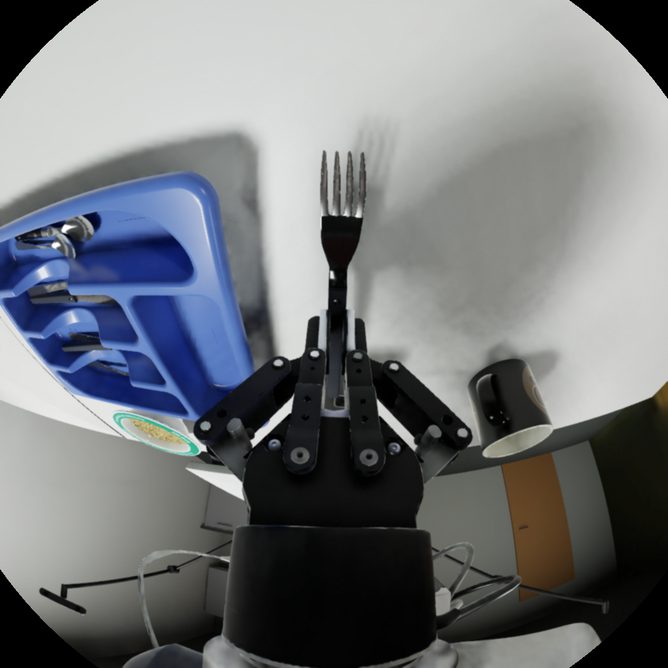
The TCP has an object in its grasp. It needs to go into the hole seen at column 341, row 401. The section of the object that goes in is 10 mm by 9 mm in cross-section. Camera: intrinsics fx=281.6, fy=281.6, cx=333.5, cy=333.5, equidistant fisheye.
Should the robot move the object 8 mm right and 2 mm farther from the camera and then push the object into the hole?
Not yet. Tilt the object's tail end 4° closer to the camera, pivoting on its leading end. Then make that move, and guide it straight in.
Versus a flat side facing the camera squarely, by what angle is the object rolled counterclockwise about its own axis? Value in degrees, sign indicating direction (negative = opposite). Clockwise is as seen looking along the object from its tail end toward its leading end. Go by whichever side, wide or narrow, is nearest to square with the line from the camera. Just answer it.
-3
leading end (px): (333, 394)
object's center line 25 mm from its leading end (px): (334, 376)
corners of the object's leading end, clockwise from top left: (328, 389), (339, 390), (338, 398), (327, 397)
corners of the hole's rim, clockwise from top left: (335, 395), (348, 396), (347, 407), (334, 405)
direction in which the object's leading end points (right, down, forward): [-0.03, 0.73, 0.68]
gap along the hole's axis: 15 mm
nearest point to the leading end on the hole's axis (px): (342, 393)
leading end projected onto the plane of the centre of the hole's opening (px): (333, 402)
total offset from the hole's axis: 8 mm
